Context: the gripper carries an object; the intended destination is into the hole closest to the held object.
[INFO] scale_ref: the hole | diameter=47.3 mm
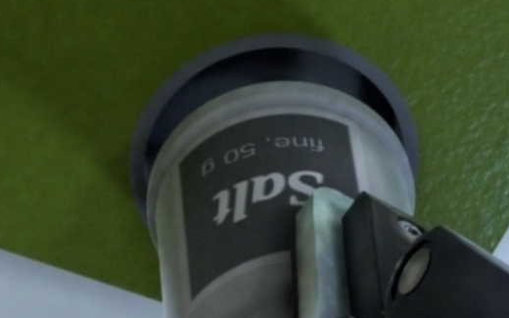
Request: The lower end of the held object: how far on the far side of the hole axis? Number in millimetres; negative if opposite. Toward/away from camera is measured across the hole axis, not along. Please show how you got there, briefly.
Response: Leading end at (280, 194), hole at (275, 166)
Gap along the axis ≈ 11.4 mm
Pushed straight in, it lands at (274, 161)
Its miss has a component of 4.6 px to the near side
Scale that way ≈ 4.81 px/mm
Offset = 4.6 / 4.81 = 1.0 mm
Answer: -1.0
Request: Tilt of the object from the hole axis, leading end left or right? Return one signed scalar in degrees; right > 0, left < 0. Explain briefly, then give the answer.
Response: Leading end at (280, 194)
20 mm back along its center line: (289, 261)
If it were straight, that would be at (291, 257)
The difference has a component of 2.7 px left
At about 6.23 px/mm, that's 2.7 / 6.23 = 0.4 mm
Its back end leans asin(0.4 / 20) = 1° that way, so its leading end points right
Answer: 1
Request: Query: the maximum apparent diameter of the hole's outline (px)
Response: 261 px
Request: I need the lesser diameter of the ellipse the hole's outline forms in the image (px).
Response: 226 px
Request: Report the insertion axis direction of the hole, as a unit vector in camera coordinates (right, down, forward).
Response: [-0.10, -0.44, 0.89]
